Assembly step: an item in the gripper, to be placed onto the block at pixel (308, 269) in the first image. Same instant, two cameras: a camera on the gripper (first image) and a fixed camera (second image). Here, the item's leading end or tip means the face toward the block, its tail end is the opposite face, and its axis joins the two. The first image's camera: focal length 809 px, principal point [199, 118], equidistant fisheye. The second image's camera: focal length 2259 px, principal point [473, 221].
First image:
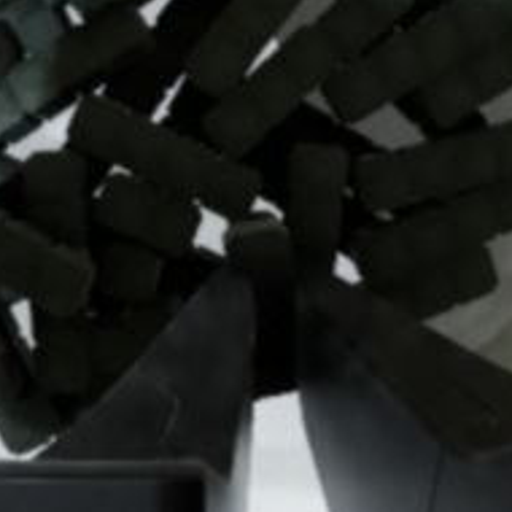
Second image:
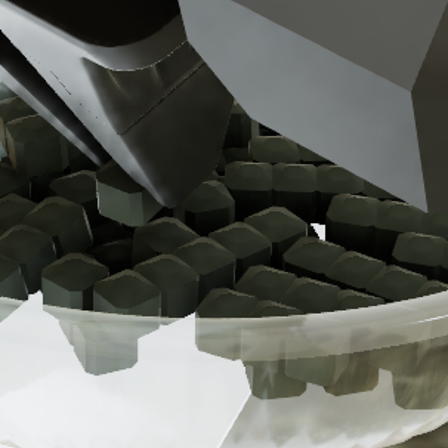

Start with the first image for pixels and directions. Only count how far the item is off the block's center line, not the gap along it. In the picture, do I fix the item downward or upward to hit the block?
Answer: Fix it upward in the picture.

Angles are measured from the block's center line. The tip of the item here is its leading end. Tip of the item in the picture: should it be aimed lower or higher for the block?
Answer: lower

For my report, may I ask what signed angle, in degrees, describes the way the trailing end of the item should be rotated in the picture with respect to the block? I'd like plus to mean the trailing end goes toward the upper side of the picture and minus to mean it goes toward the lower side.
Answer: +6°

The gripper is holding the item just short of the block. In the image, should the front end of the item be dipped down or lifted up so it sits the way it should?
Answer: down

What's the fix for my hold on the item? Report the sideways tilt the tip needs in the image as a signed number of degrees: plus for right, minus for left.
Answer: 2°

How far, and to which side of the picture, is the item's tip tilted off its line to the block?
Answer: 2° to the left

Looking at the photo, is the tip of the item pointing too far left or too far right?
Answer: It's pointing too far left.

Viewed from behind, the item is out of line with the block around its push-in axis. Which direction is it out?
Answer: Counterclockwise

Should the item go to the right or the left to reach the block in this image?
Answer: The right
